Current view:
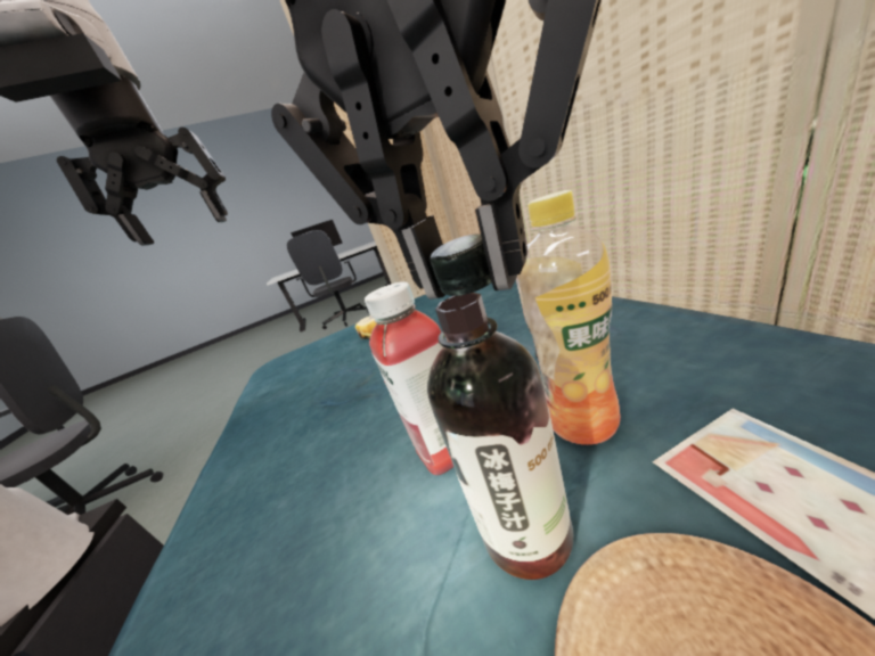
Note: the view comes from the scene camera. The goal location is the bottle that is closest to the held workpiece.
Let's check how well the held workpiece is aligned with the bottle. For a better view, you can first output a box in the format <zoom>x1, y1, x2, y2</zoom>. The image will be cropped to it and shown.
<zoom>400, 230, 520, 350</zoom>
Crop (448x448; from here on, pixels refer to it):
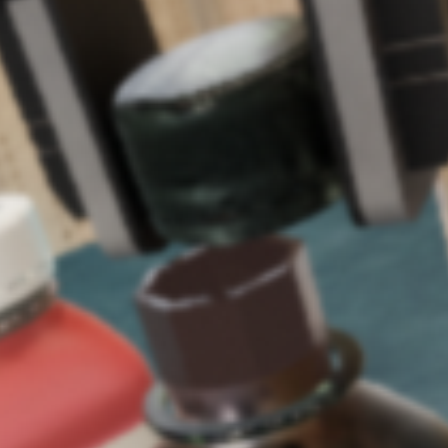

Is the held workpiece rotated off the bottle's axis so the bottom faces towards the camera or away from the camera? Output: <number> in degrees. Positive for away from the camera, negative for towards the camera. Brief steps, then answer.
If it were straight, the held workpiece would be seen about 74° from end-on
It's seen about 68° from end-on
Its back end leans 74 - 68 = 6° towards the camera, so its bottom points away from the camera
Answer: 6

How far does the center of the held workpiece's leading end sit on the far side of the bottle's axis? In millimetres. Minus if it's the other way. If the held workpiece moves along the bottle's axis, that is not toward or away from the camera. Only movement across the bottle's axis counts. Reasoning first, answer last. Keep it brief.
Bottom at [260, 191], bottle at [217, 268]
Gap along the axis ≈ 8.3 mm
Pushed straight on, it lands at [276, 248]
Its miss has a component of 1.7 px away from the camera
Scale that way ≈ 2.39 px/mm
Offset = 1.7 / 2.39 = 0.7 mm
Answer: 0.7

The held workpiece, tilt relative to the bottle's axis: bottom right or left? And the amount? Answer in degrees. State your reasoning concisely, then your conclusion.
Bottom at [260, 191]
10 mm back along its center line: [237, 121]
If it were straight, that would be at [240, 117]
The difference has a component of 3.8 px left
At about 7.93 px/mm, that's 3.8 / 7.93 = 0.5 mm
Its back end leans asin(0.5 / 10) = 3° that way, so its bottom points right
Answer: Right, 3°
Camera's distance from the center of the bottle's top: 14.6 cm
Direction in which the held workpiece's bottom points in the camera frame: [0.34, 0.81, 0.48]
